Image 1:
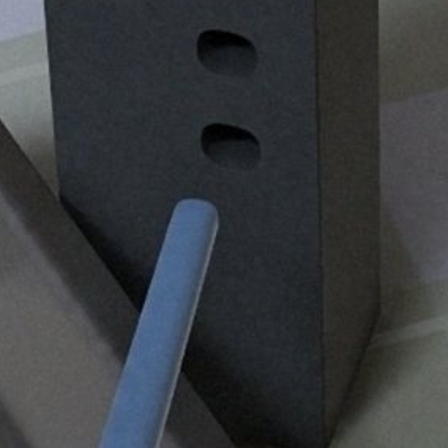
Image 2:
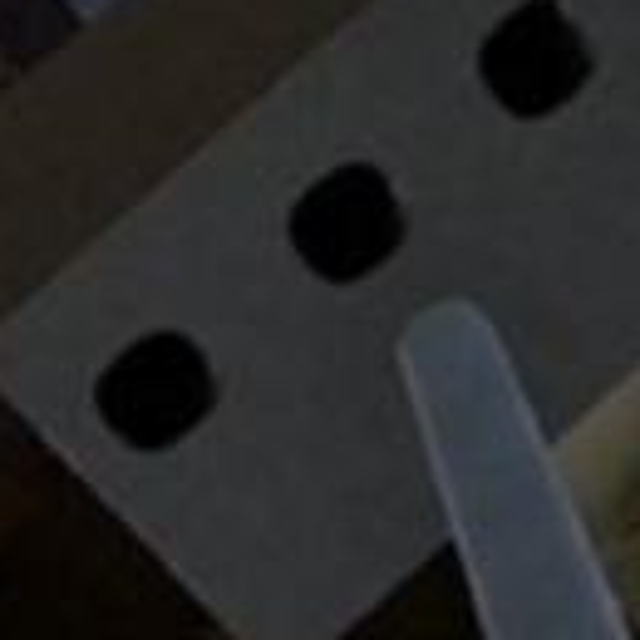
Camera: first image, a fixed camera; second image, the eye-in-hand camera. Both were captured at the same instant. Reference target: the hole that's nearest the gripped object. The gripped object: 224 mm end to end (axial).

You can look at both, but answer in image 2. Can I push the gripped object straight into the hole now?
No. Swing the gripped object's rear end 12° right, pivoting on its leading end. Shift the gripped object 3 mm right and 3 mm down in the image. Then slide it straight in.
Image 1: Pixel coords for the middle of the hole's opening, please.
[227, 54]
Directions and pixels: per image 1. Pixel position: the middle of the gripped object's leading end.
[197, 212]
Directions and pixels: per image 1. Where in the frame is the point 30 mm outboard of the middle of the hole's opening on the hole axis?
[144, 244]
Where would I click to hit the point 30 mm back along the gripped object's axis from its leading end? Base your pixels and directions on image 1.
[145, 390]
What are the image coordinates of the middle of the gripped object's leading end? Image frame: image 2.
[446, 339]
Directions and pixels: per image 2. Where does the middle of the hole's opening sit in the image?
[349, 223]
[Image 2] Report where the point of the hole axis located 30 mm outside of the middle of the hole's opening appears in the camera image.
[535, 433]
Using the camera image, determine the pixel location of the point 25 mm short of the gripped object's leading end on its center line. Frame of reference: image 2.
[530, 565]
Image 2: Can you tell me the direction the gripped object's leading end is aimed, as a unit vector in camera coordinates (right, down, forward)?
[-0.14, -0.27, 0.95]
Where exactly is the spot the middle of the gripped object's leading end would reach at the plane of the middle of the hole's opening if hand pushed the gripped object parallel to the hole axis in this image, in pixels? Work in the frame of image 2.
[305, 179]
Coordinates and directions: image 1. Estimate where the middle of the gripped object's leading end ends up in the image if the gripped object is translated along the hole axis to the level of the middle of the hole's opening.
[262, 59]
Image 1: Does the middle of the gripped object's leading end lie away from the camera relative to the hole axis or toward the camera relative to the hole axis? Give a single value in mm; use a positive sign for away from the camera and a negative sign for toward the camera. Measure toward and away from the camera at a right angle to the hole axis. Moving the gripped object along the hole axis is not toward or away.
-2
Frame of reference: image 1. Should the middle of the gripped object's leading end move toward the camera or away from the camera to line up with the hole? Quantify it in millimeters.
Away, 2 mm
